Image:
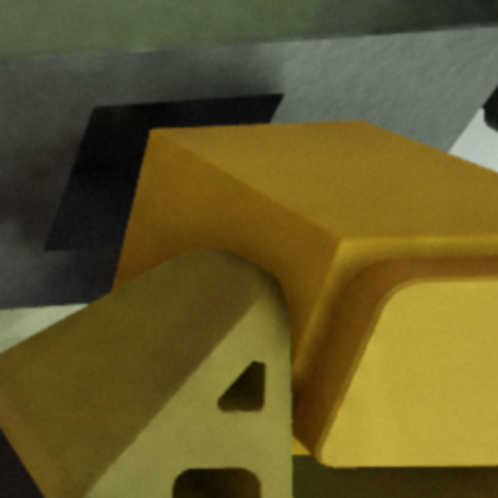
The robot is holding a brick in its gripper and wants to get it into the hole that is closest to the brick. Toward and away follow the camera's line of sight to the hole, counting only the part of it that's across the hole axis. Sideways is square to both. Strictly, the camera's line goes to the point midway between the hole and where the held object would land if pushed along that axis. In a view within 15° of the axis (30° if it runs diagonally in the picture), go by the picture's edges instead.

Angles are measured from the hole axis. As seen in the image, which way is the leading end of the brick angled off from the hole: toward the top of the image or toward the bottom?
bottom

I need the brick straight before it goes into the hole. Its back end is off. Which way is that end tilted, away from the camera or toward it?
Toward the camera.

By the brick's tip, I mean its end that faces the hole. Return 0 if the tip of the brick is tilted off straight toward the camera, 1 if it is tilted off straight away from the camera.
1

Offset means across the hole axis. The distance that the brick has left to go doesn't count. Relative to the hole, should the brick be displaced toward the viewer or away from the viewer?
Toward the viewer

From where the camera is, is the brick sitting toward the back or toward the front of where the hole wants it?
back

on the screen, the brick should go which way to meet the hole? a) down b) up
a

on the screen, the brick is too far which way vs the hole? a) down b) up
b

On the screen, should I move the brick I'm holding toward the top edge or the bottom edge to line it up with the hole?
bottom
